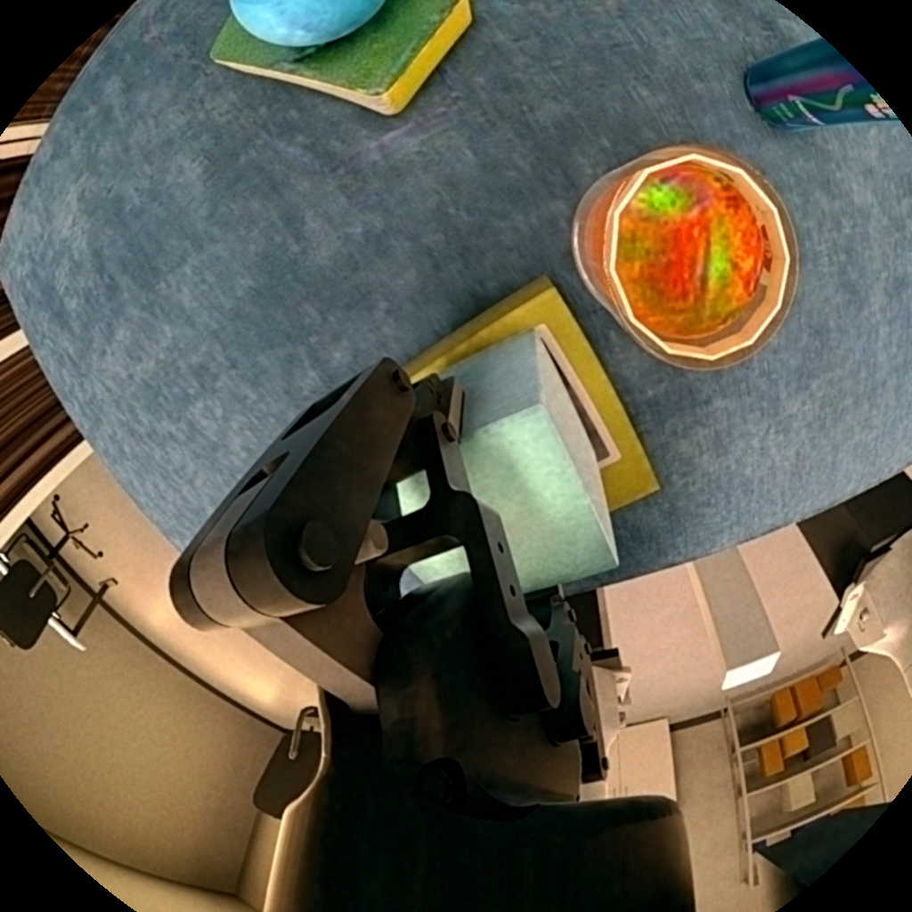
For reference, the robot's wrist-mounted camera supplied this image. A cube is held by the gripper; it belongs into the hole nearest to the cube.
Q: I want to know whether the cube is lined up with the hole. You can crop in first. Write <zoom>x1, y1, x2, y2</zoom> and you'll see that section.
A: <zoom>290, 250, 660, 620</zoom>
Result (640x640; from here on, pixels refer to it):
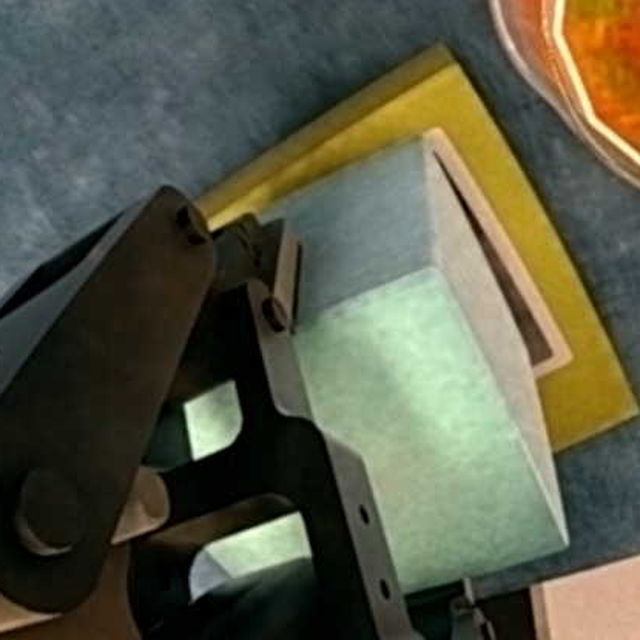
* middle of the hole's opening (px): [384, 321]
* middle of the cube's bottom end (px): [358, 300]
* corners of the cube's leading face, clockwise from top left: [178, 251], [420, 127], [527, 350], [309, 432]
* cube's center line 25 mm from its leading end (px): [354, 353]
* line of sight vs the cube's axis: 31°
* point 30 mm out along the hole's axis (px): [384, 387]
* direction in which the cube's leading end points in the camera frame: [0.13, -0.58, 0.81]
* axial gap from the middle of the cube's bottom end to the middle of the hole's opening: 2 mm
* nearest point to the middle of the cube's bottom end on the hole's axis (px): [384, 324]
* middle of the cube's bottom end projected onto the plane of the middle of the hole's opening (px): [358, 297]
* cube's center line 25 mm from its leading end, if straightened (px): [355, 353]
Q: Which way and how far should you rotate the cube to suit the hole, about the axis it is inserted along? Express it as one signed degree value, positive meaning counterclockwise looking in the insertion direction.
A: +5°
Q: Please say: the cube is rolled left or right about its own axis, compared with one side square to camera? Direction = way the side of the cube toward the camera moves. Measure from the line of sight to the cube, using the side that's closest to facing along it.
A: left
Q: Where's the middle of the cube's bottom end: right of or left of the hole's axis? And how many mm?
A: left, 7 mm
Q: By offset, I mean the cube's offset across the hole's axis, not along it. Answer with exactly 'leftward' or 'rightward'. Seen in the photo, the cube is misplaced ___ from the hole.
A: leftward
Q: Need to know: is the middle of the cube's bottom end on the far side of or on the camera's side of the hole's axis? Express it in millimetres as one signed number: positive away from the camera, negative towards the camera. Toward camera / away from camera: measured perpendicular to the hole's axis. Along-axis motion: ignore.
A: -8
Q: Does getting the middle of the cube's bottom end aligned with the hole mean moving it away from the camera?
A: yes
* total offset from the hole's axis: 10 mm
